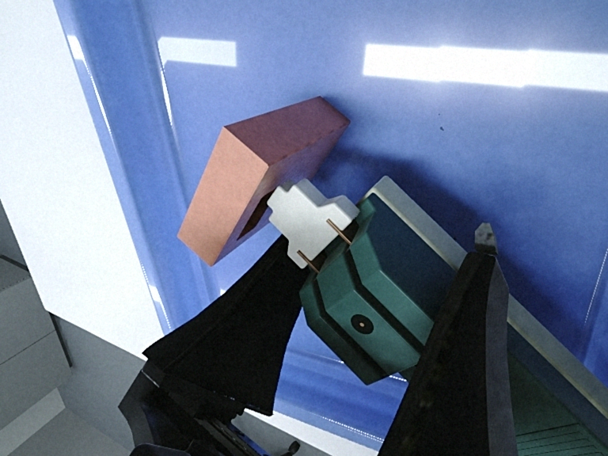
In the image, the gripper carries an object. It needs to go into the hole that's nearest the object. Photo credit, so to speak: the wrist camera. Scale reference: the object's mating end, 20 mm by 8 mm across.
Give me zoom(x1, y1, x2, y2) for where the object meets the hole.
zoom(160, 40, 460, 340)
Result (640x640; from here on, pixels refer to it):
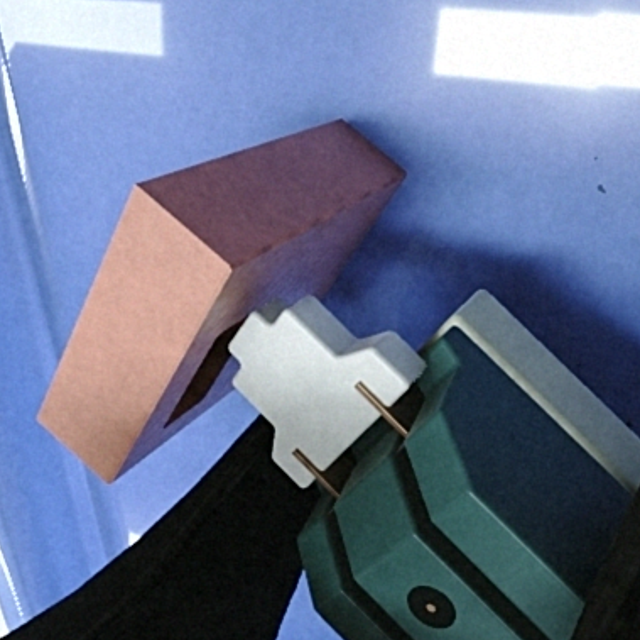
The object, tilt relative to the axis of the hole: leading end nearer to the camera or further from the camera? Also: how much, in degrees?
Nearer, 2°
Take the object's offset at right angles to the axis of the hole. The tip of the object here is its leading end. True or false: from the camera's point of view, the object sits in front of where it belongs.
True
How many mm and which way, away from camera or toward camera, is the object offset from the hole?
11.0 mm toward the camera.
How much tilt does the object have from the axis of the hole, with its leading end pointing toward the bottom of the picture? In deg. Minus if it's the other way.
-4
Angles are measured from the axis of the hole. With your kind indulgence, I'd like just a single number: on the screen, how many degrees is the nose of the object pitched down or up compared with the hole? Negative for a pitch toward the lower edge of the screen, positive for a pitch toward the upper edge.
+4°
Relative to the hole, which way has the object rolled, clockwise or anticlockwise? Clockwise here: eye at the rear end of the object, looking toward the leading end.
Anticlockwise
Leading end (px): (251, 321)
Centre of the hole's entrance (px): (210, 370)
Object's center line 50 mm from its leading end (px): (467, 536)
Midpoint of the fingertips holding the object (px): (470, 448)
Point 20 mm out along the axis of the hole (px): (292, 443)
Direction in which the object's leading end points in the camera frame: [-0.71, -0.70, 0.06]
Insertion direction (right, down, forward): [-0.75, -0.65, 0.09]
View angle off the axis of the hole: 78°
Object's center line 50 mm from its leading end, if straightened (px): (483, 522)
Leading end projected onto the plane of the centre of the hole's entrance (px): (241, 312)
